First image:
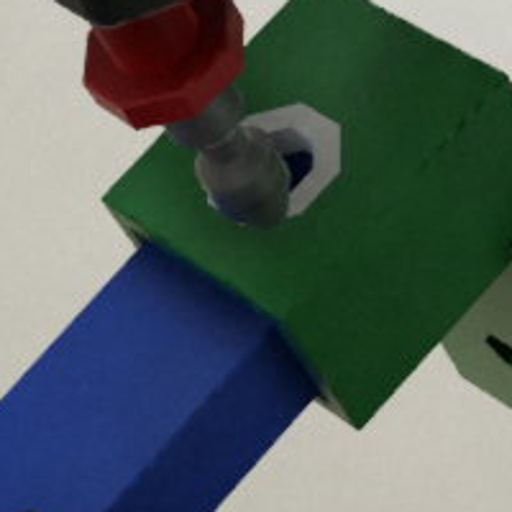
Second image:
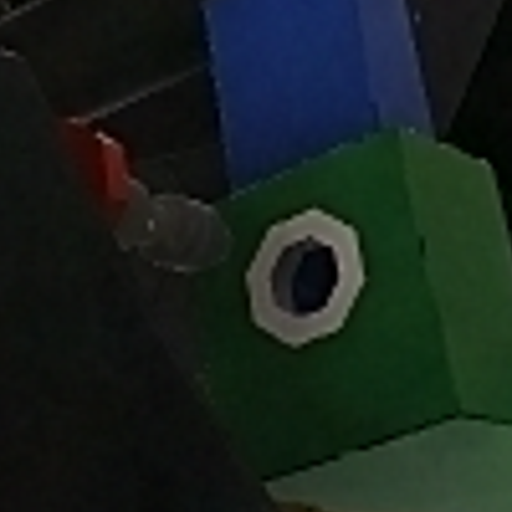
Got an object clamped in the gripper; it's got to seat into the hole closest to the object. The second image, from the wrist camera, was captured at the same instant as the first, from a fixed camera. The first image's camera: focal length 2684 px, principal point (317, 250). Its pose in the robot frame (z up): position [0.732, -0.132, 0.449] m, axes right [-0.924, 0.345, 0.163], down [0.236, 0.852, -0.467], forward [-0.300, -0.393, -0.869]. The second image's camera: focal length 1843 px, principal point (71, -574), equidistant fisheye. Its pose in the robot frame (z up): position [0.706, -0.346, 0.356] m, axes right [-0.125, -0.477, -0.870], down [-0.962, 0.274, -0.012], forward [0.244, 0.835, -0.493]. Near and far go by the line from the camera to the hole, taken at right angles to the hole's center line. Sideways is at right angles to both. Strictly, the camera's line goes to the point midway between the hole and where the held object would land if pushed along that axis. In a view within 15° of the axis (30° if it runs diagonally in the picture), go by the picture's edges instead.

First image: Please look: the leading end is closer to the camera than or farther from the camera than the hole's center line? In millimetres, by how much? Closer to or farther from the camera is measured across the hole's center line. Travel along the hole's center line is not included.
Closer, 7.0 mm
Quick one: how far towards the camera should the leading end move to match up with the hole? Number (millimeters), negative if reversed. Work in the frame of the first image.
-7.0
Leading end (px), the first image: (270, 214)
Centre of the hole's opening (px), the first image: (274, 164)
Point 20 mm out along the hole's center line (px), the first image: (170, 2)
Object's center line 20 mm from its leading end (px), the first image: (163, 51)
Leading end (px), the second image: (218, 245)
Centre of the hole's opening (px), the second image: (304, 277)
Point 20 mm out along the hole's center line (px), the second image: (154, 231)
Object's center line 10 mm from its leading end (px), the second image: (143, 221)
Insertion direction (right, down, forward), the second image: [0.65, 0.50, 0.58]
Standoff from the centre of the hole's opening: 2.9 mm
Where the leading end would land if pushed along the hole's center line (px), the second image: (239, 252)
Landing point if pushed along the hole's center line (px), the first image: (284, 236)
